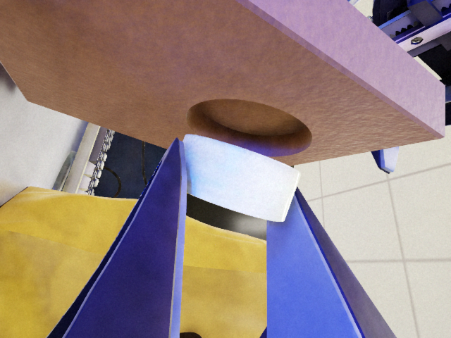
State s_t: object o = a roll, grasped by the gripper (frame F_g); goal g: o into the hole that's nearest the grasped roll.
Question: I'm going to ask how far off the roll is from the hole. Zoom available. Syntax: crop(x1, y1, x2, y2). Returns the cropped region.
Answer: crop(170, 40, 400, 270)
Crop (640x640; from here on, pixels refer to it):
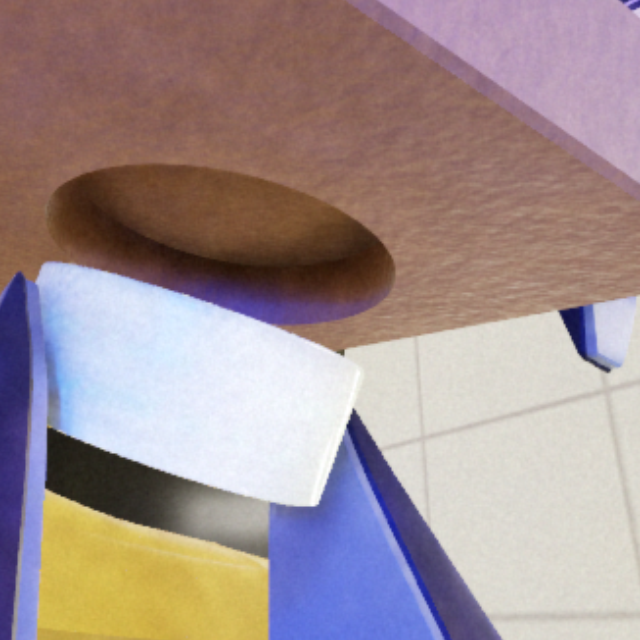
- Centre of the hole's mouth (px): (214, 262)
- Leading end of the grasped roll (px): (202, 319)
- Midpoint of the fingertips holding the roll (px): (188, 339)
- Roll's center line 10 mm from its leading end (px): (178, 389)
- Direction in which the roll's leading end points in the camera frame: [0.32, -0.95, 0.01]
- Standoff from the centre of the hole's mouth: 9 mm
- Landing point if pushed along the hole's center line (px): (214, 260)
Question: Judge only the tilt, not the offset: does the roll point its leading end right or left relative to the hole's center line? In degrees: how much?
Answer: 7° right
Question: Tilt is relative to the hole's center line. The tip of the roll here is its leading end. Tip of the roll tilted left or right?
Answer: Right
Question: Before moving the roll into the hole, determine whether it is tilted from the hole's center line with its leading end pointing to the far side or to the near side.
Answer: Near side
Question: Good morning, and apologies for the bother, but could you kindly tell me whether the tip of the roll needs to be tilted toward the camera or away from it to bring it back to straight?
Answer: Away
